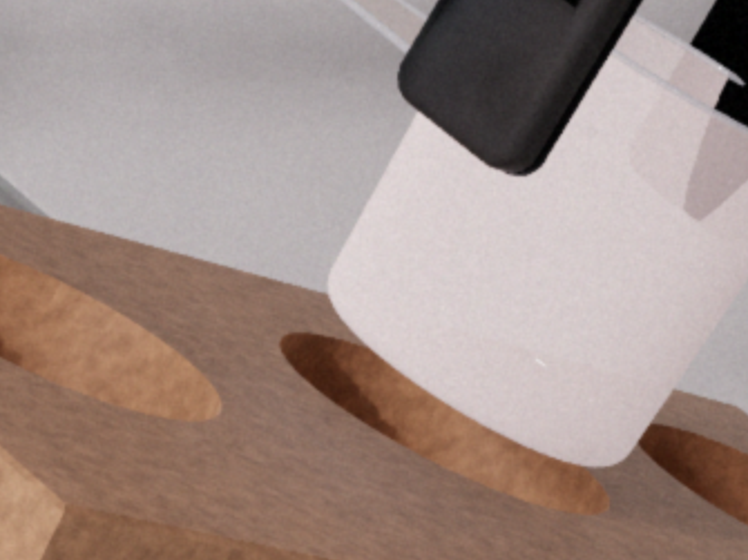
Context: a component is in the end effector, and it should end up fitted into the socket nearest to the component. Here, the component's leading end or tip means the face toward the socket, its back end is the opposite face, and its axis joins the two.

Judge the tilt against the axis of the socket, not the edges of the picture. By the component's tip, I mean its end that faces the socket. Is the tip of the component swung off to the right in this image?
No.

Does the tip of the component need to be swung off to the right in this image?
Yes.
